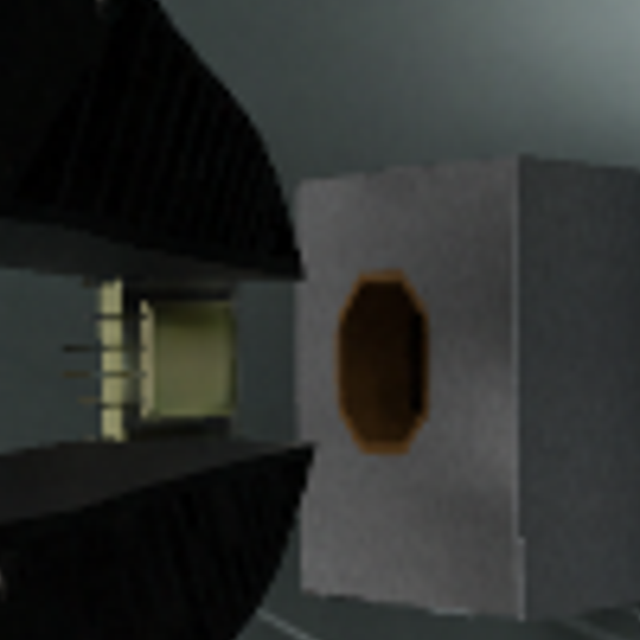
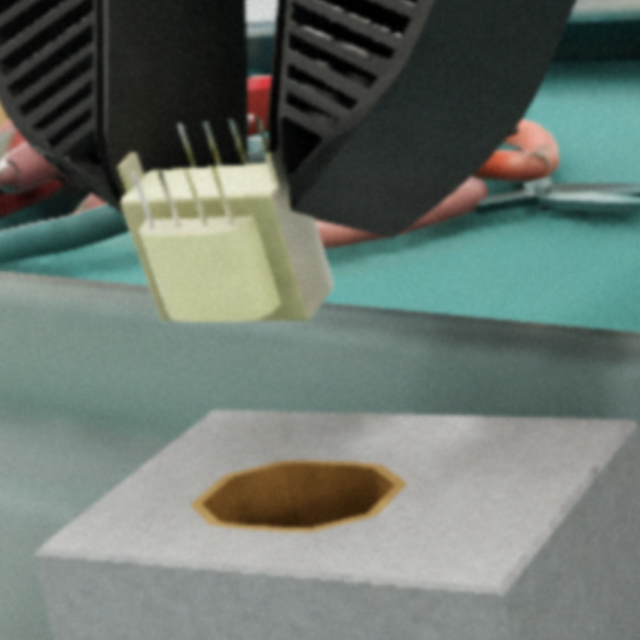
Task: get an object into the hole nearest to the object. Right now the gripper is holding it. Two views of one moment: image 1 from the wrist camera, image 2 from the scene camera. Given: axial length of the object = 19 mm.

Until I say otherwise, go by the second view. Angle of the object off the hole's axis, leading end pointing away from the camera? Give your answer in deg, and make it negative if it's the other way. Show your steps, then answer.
If it were straight, the object would be seen about 73° from end-on
It's seen about 63° from end-on
Its tail end leans 73 - 63 = 10° nearer to the camera, so its leading end points further from the camera
Answer: 10
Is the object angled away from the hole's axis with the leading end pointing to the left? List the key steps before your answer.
Leading end at (247, 305)
10 mm back along its center line: (219, 220)
If it were straight, that would be at (228, 212)
The difference has a component of 10.4 px to the left
At about 10.04 px/mm, that's 10.4 / 10.04 = 1.0 mm
Its tail end leans asin(1.0 / 10) = 6° that way, so its leading end points to the right
Answer: no
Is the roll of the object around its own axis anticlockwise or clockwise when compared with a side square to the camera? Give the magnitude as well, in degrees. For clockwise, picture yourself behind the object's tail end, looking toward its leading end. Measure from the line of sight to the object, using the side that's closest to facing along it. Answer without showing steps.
clockwise, 34 deg
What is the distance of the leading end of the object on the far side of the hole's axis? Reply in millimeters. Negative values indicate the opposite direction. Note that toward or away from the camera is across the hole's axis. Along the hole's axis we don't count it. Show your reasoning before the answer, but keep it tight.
The second view: leading end at (247, 305), hole at (296, 494)
The first view: leading end at (230, 359), hole at (381, 363)
Let g be the gap along the axis, d the offset away from the second view's camera, and s the offset to the right in the second view
s ≈ -1.3 mm
In the second view it looks 19.7 mm out along the axis: 0.92 g + 0.39 d = 19.7
In the first view it looks 17.3 mm out along the axis: 0.75 g - 0.57 d - 0.35 s = 17.3
Solving: g = 21.8 mm, d = -0.9 mm
Answer: -0.9
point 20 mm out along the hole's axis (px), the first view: (250, 364)
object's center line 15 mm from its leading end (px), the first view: (107, 361)
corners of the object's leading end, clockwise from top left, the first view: (217, 281), (241, 279), (244, 439), (219, 437)
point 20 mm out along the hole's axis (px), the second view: (262, 316)
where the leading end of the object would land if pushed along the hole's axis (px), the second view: (285, 500)
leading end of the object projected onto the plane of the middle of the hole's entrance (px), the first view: (373, 358)
